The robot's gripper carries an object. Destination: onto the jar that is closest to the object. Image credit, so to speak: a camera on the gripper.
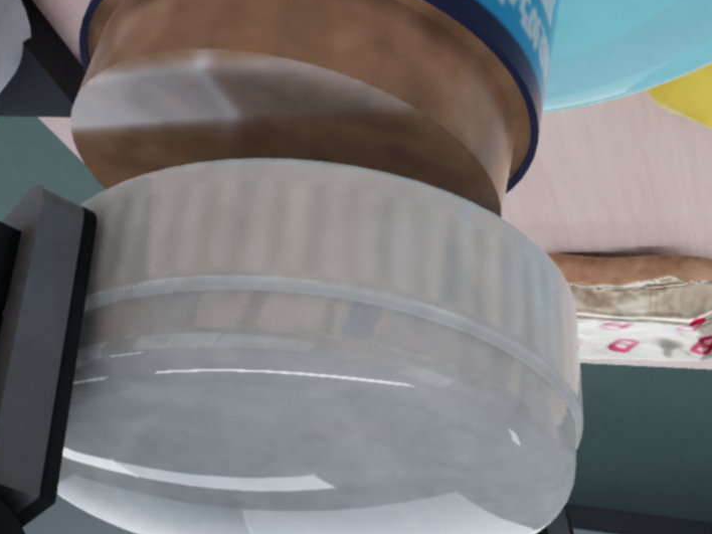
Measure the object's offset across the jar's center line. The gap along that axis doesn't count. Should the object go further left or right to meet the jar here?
left
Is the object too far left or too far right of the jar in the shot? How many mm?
Right, 7.7 mm
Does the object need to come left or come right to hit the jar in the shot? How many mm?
Left, 7.7 mm
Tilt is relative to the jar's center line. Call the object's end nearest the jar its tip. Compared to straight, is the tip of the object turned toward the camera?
No
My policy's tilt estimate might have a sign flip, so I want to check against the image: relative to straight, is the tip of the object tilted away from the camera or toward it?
The tip is tilted away from the camera.
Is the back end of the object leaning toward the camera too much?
Yes
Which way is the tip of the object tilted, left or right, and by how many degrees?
Left, 7 degrees
